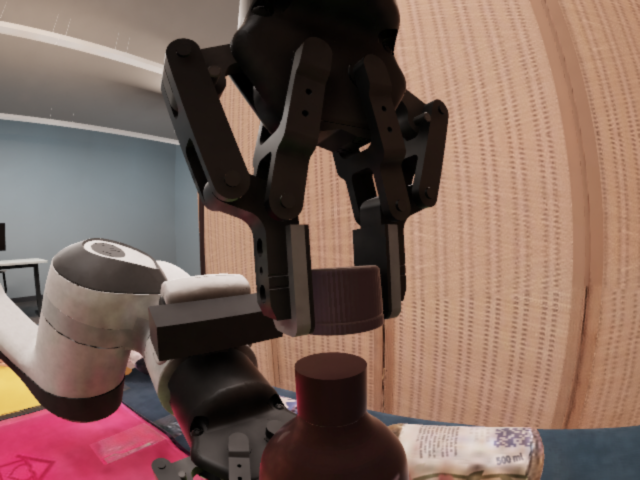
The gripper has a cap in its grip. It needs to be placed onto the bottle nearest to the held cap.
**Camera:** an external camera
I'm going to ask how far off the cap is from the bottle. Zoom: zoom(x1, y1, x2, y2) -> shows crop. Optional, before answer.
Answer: zoom(270, 260, 480, 470)
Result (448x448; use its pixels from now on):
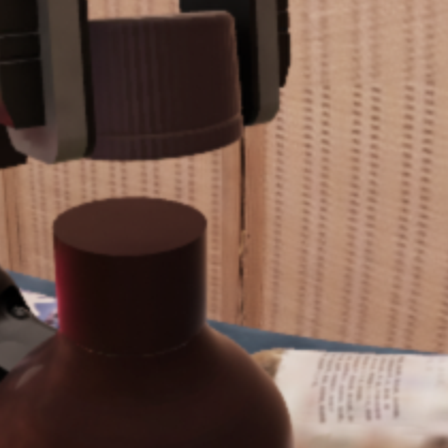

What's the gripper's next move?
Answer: Swing the cap's top 3 degrees right and 5 degrees closer to the camera, pivoting on its lower end. Move the cap 4.2 mm left and 3.0 mm closer to the camera. Then slide it straight on.

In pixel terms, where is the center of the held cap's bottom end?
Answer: (151, 143)

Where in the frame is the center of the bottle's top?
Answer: (129, 222)

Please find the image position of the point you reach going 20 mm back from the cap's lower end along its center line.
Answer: (144, 32)

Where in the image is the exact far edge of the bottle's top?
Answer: (130, 195)

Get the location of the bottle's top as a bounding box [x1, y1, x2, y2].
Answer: [52, 195, 207, 255]

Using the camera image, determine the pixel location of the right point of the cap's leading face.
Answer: (242, 136)

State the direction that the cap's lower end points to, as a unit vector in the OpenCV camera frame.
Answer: [0.07, 1.00, -0.07]

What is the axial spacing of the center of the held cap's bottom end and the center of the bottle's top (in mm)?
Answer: 14.2 mm

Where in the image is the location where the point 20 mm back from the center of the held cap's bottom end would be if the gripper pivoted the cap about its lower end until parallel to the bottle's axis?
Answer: (149, 33)

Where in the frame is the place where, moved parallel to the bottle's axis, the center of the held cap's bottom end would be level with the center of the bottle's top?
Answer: (152, 215)
